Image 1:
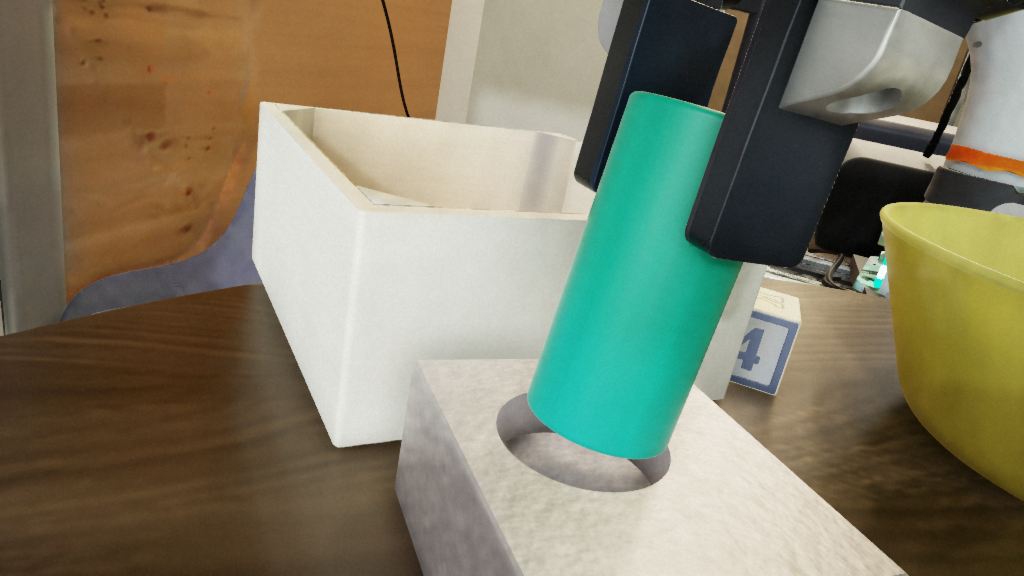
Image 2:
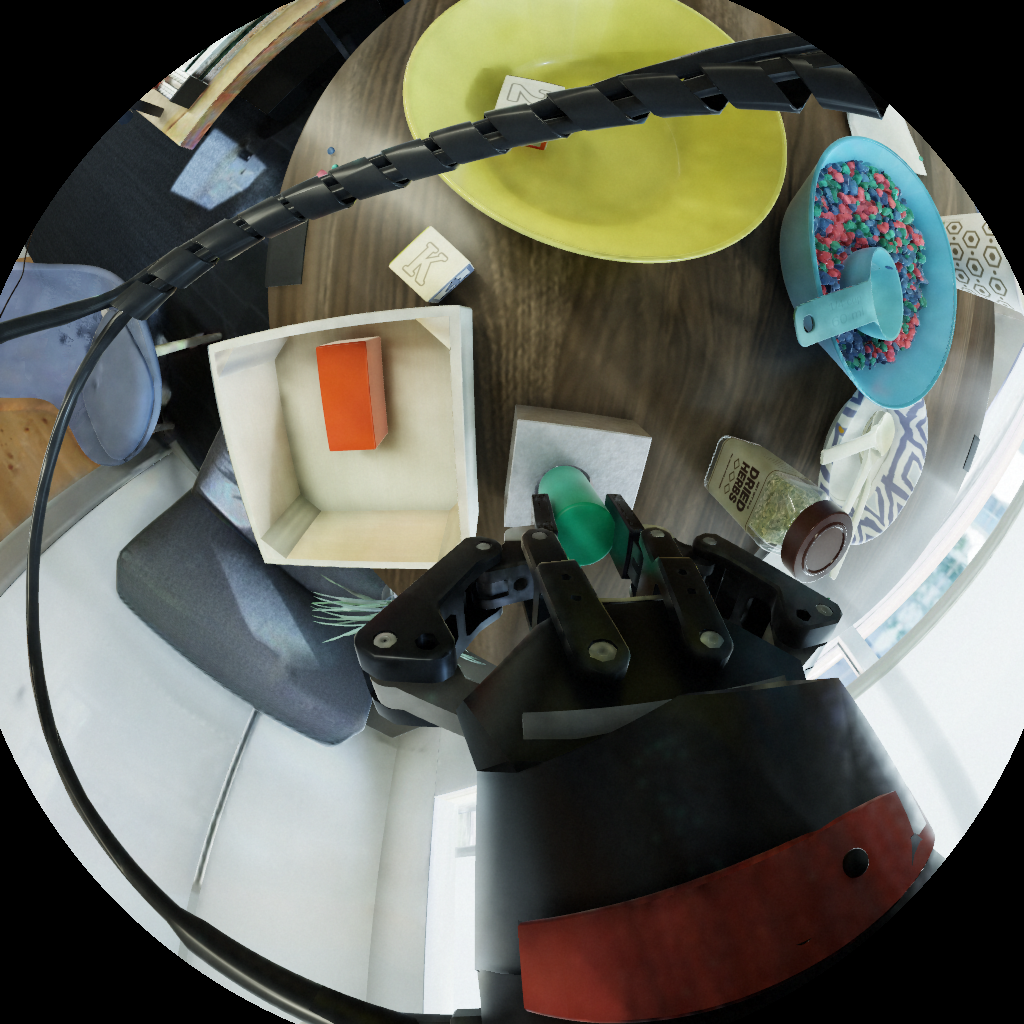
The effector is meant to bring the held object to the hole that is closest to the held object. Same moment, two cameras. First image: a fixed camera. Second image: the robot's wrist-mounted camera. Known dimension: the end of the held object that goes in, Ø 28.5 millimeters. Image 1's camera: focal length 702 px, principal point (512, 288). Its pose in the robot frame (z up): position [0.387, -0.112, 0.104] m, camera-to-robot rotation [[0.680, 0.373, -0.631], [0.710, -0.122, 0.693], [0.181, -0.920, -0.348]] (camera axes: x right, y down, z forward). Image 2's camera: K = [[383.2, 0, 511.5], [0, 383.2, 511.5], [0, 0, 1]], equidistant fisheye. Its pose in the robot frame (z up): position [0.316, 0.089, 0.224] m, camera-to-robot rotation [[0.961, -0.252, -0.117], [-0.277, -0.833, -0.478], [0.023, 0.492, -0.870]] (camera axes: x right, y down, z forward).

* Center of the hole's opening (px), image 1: (583, 435)
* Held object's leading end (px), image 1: (595, 420)
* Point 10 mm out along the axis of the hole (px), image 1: (594, 389)
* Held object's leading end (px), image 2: (563, 490)
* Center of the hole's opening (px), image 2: (564, 492)
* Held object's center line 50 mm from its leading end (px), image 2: (577, 525)
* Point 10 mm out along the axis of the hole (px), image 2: (567, 501)
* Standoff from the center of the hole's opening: 2.4 mm
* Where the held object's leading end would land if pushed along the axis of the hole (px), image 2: (563, 488)
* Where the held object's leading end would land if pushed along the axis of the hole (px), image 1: (592, 431)
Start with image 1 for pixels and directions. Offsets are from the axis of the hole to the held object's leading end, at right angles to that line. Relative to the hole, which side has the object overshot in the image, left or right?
Right
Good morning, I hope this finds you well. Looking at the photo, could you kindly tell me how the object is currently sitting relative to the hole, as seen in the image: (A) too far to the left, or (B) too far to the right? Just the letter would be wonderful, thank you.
B
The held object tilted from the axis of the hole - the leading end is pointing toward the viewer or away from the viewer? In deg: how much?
Toward, 7°
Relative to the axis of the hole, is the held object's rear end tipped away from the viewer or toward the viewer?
Away
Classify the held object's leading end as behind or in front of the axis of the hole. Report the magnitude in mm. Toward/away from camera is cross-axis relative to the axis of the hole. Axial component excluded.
Behind, 2.4 mm
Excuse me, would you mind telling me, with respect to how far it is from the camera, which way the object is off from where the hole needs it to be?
Too far from the camera
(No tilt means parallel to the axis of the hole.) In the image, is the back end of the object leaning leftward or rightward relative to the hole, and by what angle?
Rightward, 5°
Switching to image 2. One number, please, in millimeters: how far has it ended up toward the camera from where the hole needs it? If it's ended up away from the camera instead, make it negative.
+2.9 mm
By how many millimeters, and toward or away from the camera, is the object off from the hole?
2.9 mm toward the camera.
